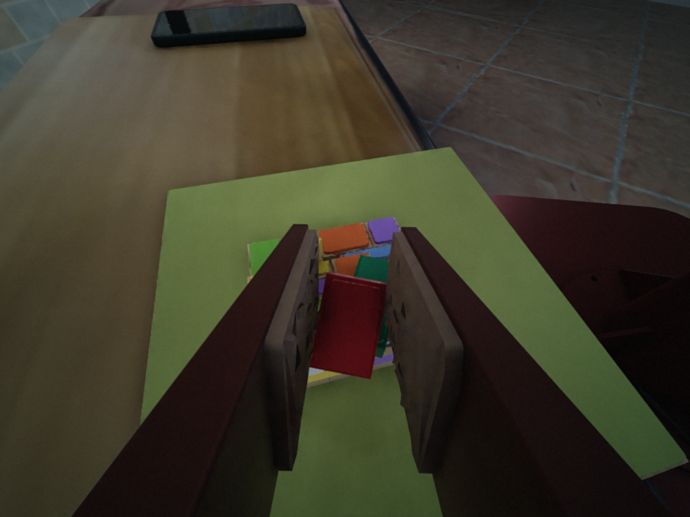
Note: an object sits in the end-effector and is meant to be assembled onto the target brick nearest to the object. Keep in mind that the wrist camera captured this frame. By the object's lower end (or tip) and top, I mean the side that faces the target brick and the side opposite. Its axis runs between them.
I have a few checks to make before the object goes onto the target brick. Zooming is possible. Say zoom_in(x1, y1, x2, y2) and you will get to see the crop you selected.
zoom_in(200, 170, 500, 470)
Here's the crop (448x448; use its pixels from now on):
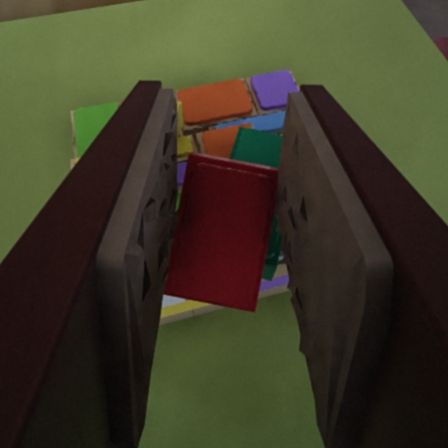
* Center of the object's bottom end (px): [221, 221]
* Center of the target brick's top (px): [257, 185]
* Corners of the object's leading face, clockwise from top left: [192, 151], [274, 167], [250, 292], [168, 276]
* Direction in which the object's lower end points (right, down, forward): [0.00, 0.01, 1.00]
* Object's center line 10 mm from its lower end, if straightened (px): [222, 198]
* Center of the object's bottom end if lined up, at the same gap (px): [260, 165]
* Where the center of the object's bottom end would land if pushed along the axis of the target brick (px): [220, 238]
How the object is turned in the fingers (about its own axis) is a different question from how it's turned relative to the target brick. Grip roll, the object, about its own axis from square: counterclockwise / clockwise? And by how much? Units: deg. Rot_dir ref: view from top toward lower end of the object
Clockwise, 9°
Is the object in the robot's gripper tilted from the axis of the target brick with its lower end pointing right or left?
Left
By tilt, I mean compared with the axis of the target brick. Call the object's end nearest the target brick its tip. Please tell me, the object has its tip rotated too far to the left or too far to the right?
Too far to the left.
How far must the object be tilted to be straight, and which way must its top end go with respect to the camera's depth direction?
34 degrees, top end away from the camera
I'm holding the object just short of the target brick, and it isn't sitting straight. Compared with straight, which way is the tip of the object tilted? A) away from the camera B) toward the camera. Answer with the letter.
A
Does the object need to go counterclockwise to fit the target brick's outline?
No
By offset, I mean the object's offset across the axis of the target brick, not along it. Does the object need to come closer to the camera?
No.
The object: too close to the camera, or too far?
Too close
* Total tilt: 34°
